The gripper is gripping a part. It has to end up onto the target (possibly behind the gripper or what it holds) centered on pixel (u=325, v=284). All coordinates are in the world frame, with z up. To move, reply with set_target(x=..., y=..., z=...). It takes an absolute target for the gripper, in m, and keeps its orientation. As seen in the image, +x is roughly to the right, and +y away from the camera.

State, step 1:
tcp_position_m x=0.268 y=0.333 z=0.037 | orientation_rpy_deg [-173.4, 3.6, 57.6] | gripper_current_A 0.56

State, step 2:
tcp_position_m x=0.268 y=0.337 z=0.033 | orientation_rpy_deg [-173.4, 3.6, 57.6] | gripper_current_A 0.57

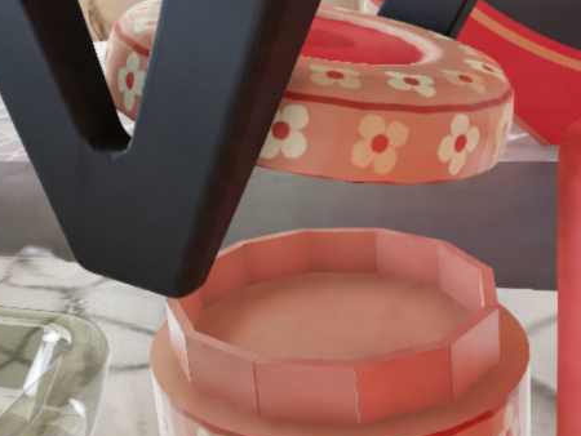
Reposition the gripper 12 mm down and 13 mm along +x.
set_target(x=0.281, y=0.337, z=0.021)
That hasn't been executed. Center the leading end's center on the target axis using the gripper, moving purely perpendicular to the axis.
set_target(x=0.270, y=0.337, z=0.033)
